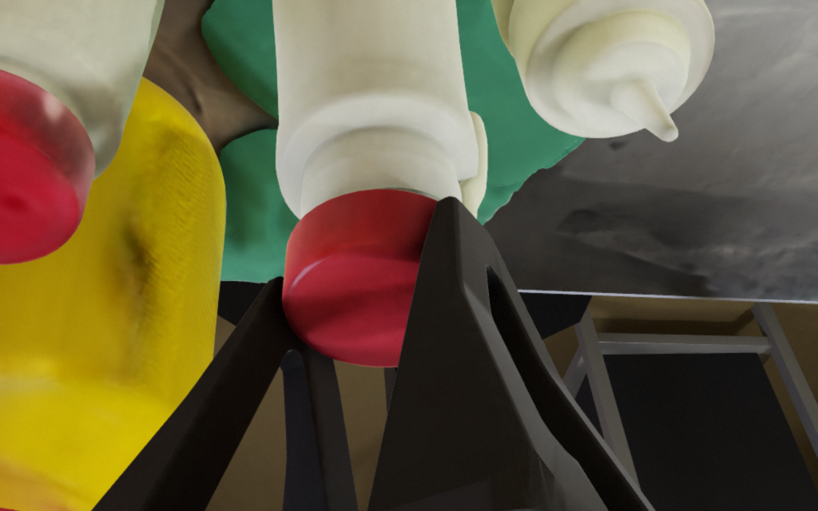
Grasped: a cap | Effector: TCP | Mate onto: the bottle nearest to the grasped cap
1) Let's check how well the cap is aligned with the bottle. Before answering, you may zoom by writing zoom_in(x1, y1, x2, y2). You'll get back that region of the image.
zoom_in(250, 80, 530, 360)
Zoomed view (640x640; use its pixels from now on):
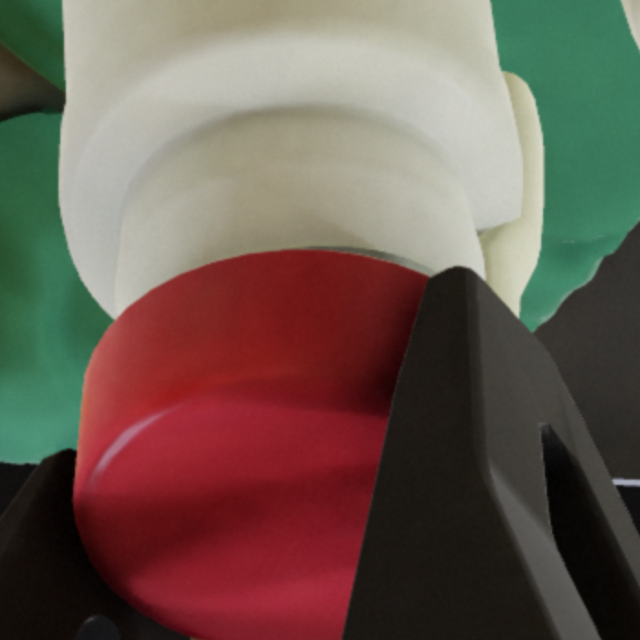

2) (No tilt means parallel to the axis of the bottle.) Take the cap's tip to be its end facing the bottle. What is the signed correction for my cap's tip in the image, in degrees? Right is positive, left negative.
-4°

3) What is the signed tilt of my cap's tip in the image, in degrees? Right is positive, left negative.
4°

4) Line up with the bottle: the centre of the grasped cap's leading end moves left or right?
right

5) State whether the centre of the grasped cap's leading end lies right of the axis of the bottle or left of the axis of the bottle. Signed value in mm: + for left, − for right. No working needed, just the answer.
+1.1

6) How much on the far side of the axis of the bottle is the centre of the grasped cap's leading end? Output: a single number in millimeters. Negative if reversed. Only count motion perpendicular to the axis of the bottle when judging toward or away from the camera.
-1.4

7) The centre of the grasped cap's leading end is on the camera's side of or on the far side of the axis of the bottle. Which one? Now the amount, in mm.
1.4 mm to the camera's side
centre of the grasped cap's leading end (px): [305, 409]
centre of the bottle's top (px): [315, 380]
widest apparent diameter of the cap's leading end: 442 px
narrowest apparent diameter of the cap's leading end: 297 px
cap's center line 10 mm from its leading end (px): [303, 498]
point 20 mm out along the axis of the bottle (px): [331, 559]
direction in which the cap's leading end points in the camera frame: [-0.01, -0.74, 0.68]
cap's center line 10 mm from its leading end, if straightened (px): [312, 498]
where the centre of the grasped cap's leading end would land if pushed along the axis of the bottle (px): [302, 370]
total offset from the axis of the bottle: 1.8 mm
